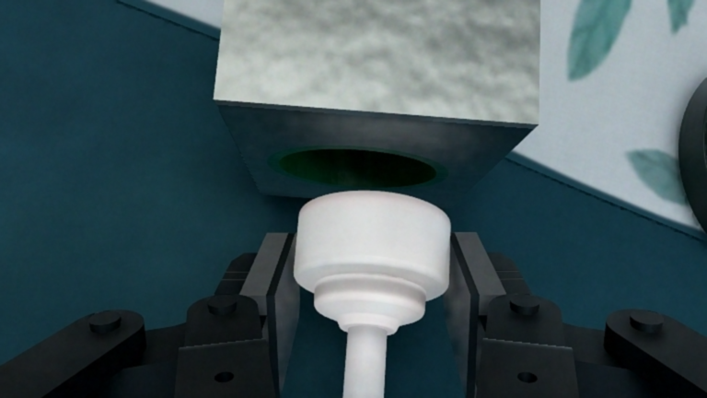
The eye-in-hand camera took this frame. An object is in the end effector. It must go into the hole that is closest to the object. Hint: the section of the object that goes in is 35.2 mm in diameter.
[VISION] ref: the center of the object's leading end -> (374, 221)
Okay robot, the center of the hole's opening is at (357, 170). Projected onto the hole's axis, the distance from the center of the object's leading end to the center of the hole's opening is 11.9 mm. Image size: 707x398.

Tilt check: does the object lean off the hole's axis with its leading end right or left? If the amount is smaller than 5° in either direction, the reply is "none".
none
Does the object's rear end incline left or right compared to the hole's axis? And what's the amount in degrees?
0°
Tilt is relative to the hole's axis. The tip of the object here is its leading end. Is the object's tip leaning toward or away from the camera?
It's leaning away from the camera.
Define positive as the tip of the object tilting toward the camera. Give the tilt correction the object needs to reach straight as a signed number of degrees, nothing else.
13
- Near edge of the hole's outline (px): (357, 149)
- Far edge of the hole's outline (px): (357, 186)
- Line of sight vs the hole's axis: 77°
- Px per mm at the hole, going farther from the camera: 1.0
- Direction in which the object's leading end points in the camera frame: [0.07, -0.91, 0.40]
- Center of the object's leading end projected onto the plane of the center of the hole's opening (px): (377, 171)
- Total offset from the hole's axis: 4.7 mm
